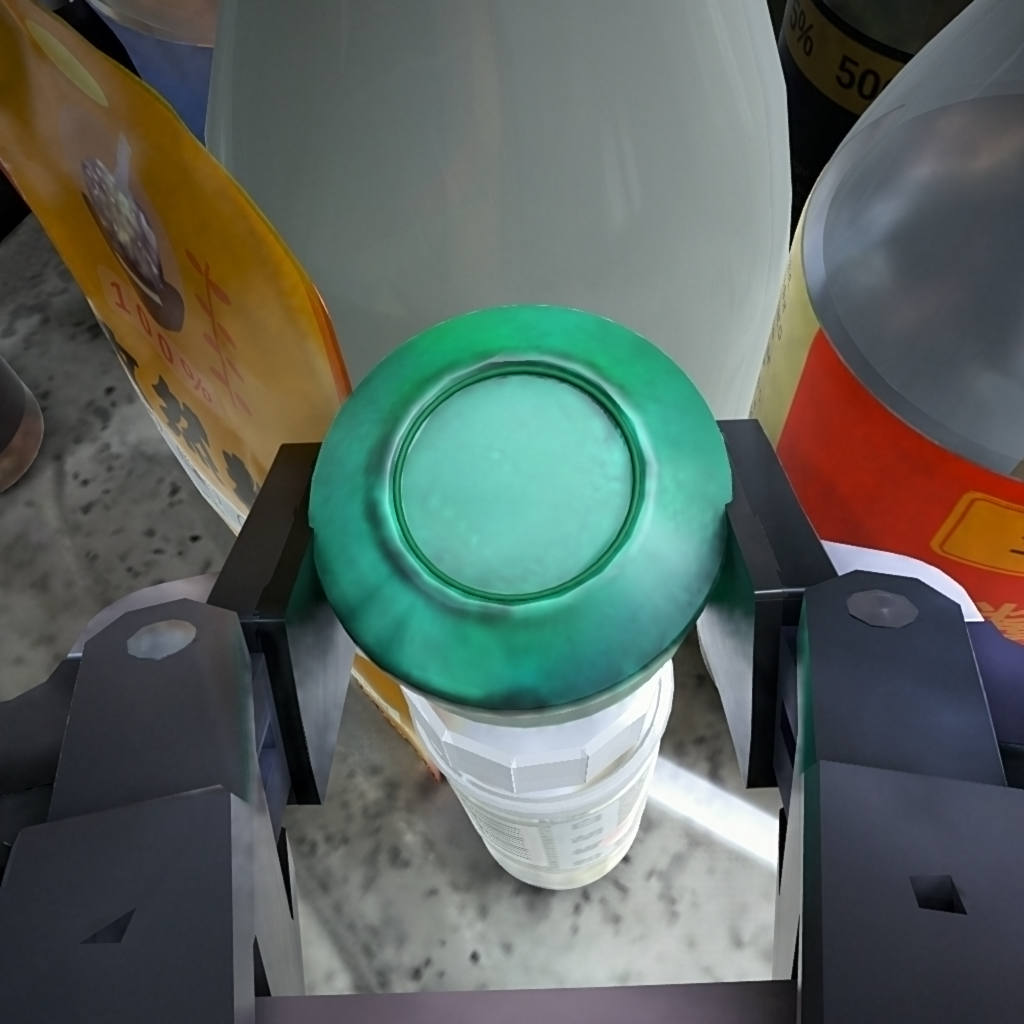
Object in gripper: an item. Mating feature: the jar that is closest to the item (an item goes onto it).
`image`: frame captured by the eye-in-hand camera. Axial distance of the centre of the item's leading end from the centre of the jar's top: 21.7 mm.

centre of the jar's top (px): (530, 627)
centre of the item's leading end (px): (529, 542)
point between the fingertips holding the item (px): (522, 503)
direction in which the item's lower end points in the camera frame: [0.04, 0.35, 0.94]
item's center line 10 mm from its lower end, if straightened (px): (526, 499)
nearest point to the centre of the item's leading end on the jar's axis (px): (524, 557)
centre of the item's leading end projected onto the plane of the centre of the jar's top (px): (534, 615)

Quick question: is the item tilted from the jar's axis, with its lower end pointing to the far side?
yes

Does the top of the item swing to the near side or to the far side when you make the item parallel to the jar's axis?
far side

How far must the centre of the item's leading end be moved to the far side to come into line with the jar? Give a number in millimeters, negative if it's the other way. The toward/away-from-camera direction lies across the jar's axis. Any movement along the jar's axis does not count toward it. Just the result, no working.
-1.7

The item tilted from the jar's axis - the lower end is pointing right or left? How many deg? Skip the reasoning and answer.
left, 0.1°
